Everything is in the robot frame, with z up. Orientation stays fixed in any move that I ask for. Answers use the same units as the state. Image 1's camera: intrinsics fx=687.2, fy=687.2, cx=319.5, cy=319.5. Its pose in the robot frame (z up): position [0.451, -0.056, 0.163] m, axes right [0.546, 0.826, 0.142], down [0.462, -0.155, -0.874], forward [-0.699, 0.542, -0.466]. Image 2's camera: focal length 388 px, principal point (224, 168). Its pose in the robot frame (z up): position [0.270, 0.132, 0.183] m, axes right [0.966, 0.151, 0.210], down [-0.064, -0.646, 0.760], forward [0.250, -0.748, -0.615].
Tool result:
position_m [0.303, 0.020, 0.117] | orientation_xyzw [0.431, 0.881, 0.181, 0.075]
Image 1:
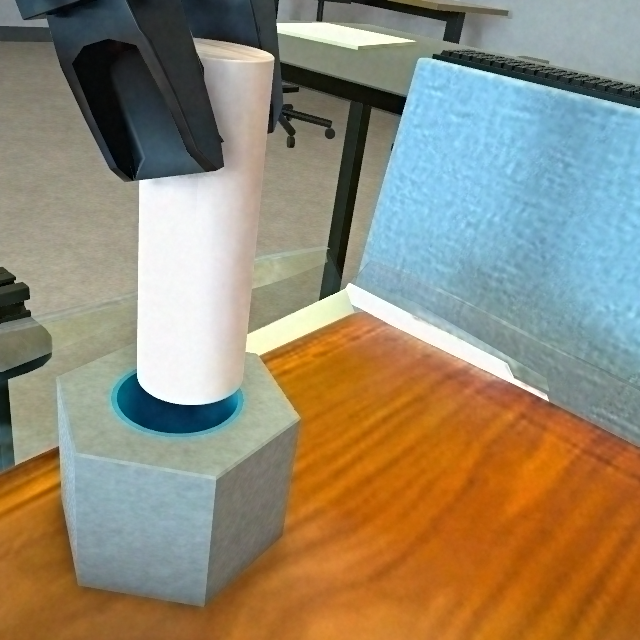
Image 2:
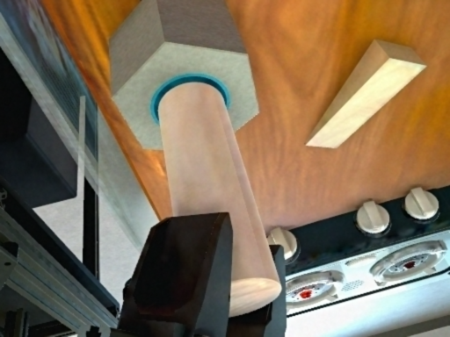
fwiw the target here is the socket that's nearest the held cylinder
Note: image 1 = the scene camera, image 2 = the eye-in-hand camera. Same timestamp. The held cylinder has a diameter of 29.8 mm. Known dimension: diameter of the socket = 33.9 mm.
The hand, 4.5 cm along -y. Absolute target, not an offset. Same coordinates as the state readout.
[0.303, -0.025, 0.117]
